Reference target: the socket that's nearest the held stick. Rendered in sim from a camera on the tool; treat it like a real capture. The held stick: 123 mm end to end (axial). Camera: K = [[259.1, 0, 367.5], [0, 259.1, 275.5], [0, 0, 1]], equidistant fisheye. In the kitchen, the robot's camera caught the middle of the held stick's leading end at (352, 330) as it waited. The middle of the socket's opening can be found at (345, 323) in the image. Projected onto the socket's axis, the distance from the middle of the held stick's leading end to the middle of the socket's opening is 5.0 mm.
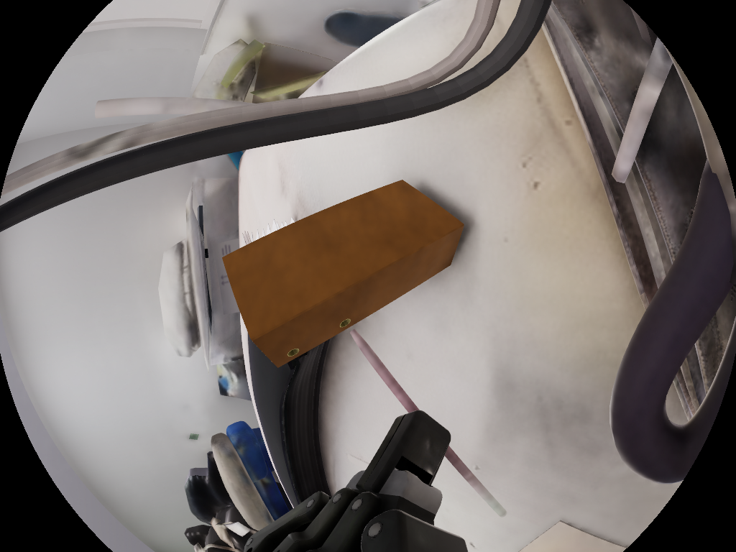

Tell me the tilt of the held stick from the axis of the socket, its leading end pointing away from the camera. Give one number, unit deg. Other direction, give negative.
-16
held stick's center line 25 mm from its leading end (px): (387, 378)
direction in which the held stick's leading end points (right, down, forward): [-0.59, -0.76, 0.26]
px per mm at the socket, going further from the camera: 1.0
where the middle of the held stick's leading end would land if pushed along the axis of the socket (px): (346, 322)
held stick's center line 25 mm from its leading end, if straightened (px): (387, 377)
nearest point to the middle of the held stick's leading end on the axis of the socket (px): (351, 331)
